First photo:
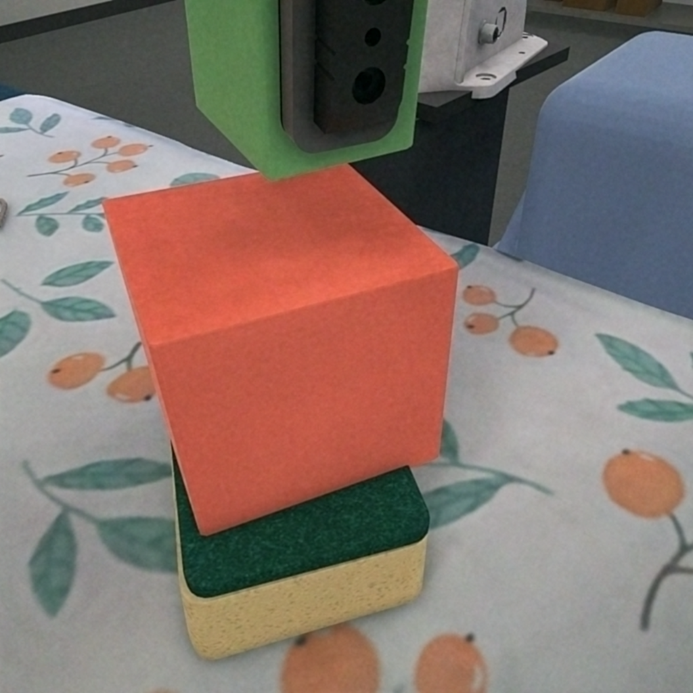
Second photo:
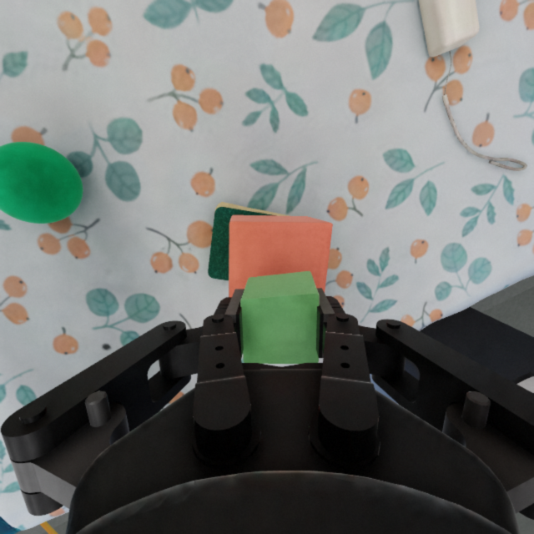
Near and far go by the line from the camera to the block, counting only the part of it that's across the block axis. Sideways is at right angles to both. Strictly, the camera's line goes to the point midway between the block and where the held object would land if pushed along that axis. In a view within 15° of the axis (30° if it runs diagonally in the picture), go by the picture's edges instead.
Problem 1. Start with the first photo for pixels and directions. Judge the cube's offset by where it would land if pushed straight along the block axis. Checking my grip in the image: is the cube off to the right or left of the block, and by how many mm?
Right, 10.9 mm
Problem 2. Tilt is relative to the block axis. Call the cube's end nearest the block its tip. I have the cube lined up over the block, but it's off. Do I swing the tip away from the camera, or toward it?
Toward the camera.
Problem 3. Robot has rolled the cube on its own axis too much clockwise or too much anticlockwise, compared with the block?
anticlockwise
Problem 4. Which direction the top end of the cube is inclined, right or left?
It is inclined to the right.
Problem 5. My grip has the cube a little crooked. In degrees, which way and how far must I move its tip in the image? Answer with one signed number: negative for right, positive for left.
-2°
